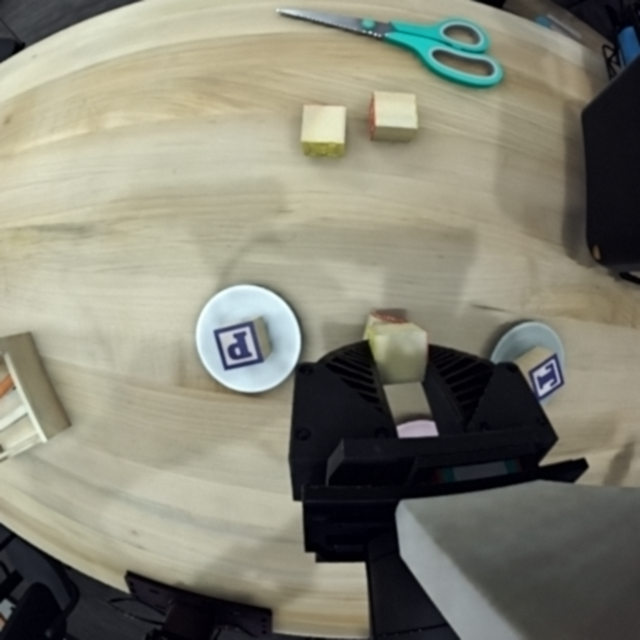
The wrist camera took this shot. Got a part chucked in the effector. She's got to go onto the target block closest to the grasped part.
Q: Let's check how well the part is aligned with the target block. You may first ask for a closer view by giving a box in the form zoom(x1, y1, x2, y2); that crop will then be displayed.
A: zoom(350, 290, 450, 390)
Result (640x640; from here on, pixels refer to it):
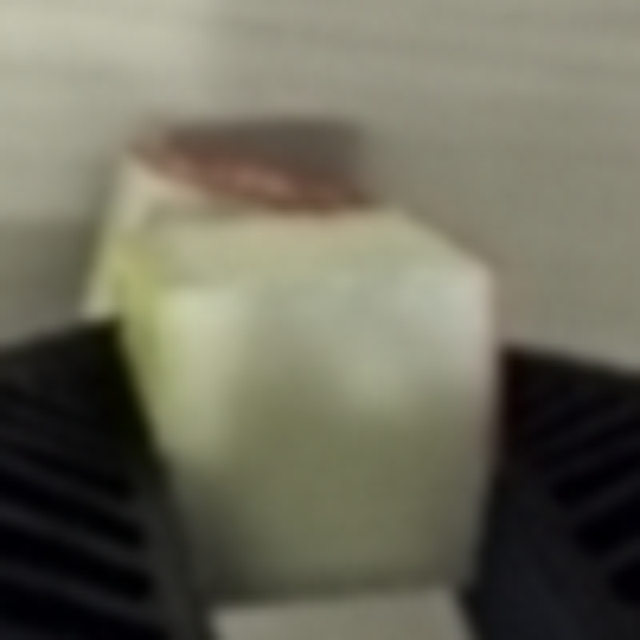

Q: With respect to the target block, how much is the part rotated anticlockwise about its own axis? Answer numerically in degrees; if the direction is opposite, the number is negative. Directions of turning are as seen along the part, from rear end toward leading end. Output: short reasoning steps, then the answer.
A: Across its leading end, its midline runs from (113, 374) to (408, 350)
Matched to the target block, that would run from (117, 332) to (402, 391)
So it's rolled about 16° anticlockwise
=> 16

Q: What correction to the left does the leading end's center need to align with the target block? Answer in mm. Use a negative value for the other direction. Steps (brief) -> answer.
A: Leading end at (262, 362), target block at (255, 342)
Gap along the axis ≈ 9.0 mm
Pushed straight on, it lands at (248, 344)
Its miss has a component of 7.1 px to the left
Scale that way ≈ 9.52 px/mm
Offset = 7.1 / 9.52 = 0.7 mm
=> -0.7

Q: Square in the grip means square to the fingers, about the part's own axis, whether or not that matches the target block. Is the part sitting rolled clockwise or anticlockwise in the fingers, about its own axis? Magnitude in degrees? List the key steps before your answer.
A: Across its leading end, its midline runs from (113, 374) to (408, 350)
Square in the fingers, that would run from (113, 360) to (407, 364)
So it's rolled about 5° anticlockwise
=> anticlockwise, 5 deg

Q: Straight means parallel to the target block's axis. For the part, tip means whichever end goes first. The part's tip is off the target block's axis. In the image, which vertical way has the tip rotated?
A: Up
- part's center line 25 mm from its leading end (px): (323, 431)
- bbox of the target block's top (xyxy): [83, 168, 425, 510]
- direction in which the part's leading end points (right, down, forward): [-0.01, -0.17, 0.99]
